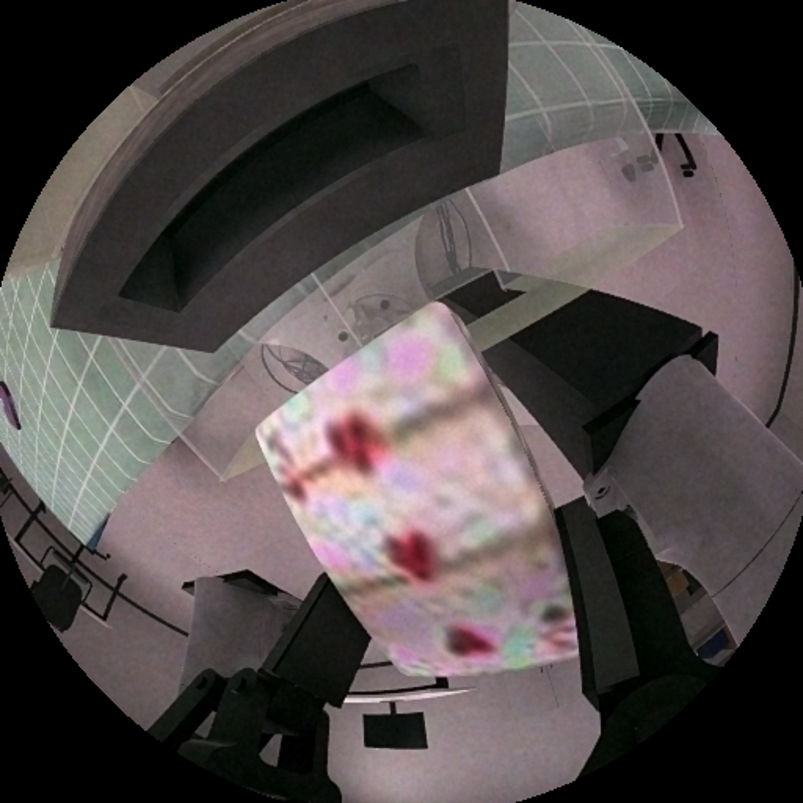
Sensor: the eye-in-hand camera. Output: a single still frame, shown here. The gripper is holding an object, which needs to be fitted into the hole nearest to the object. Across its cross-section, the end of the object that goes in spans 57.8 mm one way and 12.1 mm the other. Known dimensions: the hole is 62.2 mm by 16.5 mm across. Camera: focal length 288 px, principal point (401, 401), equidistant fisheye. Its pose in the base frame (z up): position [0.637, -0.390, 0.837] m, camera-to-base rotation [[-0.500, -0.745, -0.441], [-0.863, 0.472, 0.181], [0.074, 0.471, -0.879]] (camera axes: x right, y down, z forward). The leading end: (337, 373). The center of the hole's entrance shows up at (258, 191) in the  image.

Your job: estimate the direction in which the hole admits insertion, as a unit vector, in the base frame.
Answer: [0.85, 0.00, -0.53]
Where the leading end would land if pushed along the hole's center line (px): (298, 289)
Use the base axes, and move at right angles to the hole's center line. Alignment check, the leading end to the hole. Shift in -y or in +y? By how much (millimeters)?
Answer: -y, 11.2 mm
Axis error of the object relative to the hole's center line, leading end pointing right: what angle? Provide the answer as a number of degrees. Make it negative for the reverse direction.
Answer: 1
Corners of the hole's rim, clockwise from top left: (116, 296), (417, 62), (432, 134), (179, 313)
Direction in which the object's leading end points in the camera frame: [-0.45, -0.89, 0.10]
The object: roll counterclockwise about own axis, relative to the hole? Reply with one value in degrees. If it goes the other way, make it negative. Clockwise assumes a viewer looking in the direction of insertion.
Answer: 13
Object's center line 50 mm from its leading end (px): (436, 565)
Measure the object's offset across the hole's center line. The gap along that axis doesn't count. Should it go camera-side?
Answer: Yes.
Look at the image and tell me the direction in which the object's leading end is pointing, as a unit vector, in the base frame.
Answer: [0.84, -0.01, -0.54]
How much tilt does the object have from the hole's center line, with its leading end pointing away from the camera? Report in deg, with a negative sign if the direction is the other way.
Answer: 0
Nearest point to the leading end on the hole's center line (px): (306, 304)
